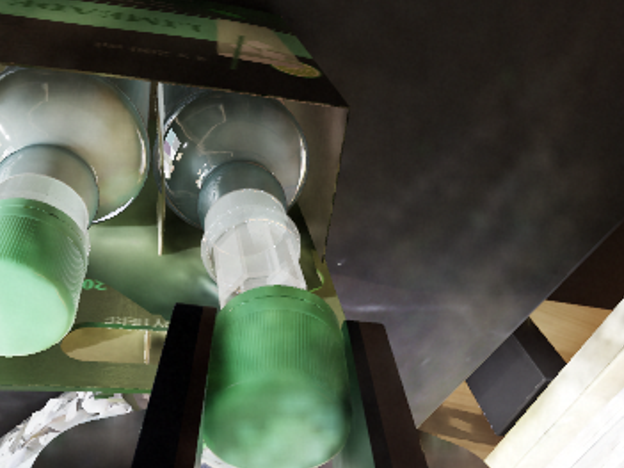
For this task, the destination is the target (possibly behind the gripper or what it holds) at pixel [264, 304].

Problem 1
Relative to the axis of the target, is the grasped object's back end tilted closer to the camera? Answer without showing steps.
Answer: yes
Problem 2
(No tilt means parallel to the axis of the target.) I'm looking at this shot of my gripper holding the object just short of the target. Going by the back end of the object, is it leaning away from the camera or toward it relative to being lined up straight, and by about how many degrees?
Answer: Toward the camera, 6°
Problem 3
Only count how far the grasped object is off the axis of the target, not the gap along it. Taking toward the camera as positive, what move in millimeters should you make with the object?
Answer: -4.7 mm
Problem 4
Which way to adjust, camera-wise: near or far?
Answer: Far.
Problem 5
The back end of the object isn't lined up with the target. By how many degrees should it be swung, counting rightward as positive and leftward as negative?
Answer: +9°
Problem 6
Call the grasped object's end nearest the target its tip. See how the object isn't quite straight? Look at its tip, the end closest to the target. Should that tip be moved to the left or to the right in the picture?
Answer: Left
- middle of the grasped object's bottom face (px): [277, 335]
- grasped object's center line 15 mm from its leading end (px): [276, 394]
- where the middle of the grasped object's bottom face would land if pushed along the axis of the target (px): [266, 287]
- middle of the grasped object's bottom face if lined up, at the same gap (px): [274, 352]
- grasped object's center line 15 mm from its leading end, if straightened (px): [291, 397]
